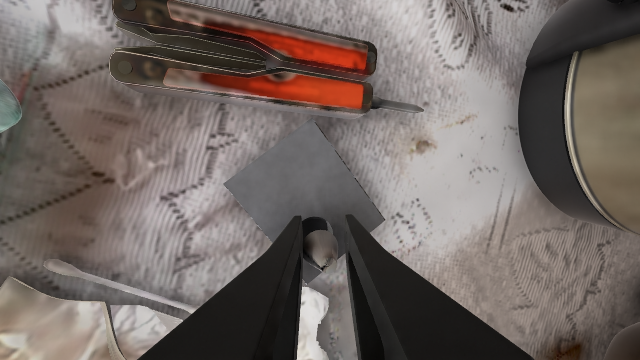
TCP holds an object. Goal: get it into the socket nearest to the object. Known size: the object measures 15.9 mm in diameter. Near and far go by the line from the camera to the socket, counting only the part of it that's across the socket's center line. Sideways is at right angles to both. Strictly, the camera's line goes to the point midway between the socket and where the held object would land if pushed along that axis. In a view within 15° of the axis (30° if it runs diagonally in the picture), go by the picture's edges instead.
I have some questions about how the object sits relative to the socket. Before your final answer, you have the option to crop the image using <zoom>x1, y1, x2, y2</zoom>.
<zoom>270, 200, 370, 300</zoom>
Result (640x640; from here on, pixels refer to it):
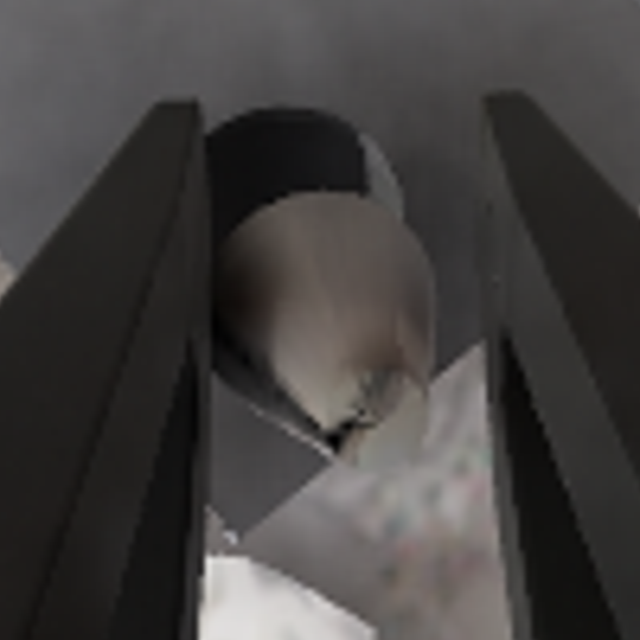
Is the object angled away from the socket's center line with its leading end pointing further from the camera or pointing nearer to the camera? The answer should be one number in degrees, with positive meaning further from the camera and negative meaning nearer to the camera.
-1.5
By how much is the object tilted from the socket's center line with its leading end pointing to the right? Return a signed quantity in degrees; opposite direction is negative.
+1.1
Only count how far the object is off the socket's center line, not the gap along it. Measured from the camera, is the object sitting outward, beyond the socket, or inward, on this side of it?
Outward
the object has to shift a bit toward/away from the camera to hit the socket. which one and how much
toward, 3.1 mm
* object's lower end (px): [318, 307]
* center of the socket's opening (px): [281, 229]
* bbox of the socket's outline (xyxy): [155, 105, 404, 352]
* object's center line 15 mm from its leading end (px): [368, 399]
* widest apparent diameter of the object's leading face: 244 px
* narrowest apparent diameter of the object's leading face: 225 px
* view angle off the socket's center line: 19.0°
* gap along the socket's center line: 0.84 cm
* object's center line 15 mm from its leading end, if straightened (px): [368, 391]
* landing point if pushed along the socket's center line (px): [295, 269]
